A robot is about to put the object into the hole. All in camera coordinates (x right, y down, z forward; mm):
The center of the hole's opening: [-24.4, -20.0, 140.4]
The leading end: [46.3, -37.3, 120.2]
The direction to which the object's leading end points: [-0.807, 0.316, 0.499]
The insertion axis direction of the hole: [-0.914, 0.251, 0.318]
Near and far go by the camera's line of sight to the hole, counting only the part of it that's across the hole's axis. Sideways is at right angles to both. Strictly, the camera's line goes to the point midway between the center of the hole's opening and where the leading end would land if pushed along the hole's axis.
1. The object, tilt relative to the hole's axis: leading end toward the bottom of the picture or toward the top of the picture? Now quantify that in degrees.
Down, 7 deg
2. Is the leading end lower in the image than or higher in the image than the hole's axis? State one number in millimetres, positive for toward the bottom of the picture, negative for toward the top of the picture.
2.7
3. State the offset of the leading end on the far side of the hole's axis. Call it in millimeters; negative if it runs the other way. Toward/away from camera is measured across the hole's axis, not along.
3.5
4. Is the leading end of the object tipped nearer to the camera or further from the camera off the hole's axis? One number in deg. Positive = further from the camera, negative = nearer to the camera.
10
